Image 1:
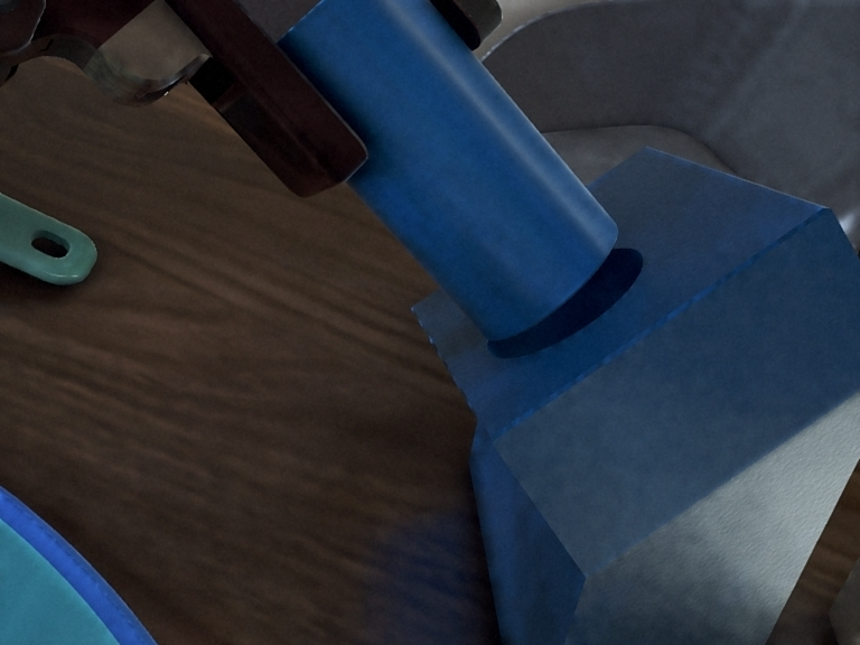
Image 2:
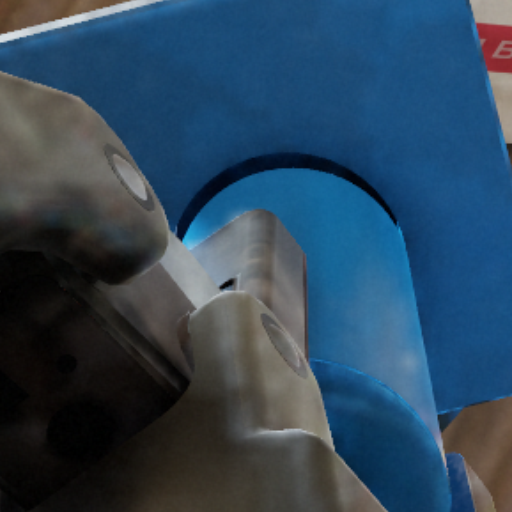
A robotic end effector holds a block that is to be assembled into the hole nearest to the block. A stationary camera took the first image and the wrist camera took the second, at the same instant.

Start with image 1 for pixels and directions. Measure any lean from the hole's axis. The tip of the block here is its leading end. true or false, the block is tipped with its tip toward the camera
true

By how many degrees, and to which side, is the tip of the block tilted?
7.7° to the right

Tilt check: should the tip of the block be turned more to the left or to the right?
left

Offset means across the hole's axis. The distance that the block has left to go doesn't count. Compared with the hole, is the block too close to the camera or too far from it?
Too close

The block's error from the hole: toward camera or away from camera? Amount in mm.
Toward camera, 0.6 mm.
